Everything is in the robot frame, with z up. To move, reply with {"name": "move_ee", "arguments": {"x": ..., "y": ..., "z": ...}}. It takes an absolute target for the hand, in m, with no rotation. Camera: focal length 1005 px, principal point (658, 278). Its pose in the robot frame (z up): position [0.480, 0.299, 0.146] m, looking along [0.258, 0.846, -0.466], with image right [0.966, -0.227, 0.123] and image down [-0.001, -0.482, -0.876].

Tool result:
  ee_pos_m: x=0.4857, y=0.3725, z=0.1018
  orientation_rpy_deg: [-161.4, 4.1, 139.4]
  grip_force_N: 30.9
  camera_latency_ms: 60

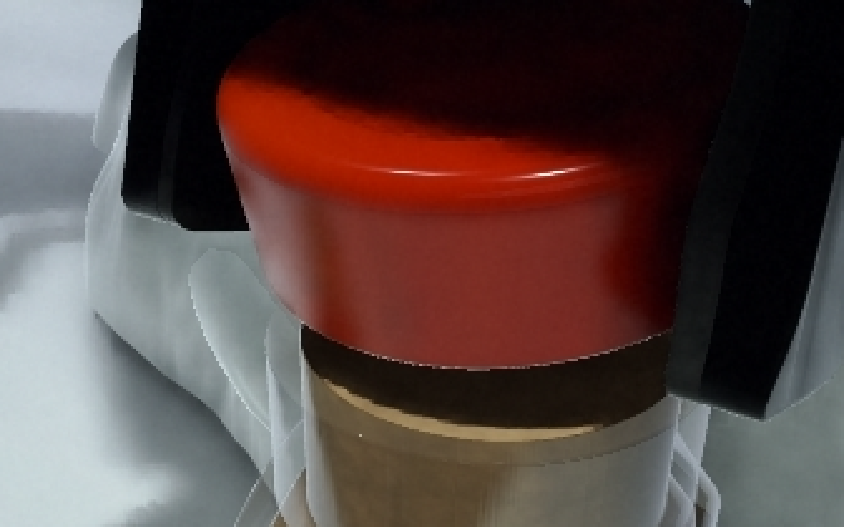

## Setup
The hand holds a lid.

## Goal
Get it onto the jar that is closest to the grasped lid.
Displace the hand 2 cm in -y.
{"name": "move_ee", "arguments": {"x": 0.4857, "y": 0.3525, "z": 0.1018}}
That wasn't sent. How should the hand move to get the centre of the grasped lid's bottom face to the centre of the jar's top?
{"name": "move_ee", "arguments": {"x": 0.4836, "y": 0.3668, "z": 0.0930}}
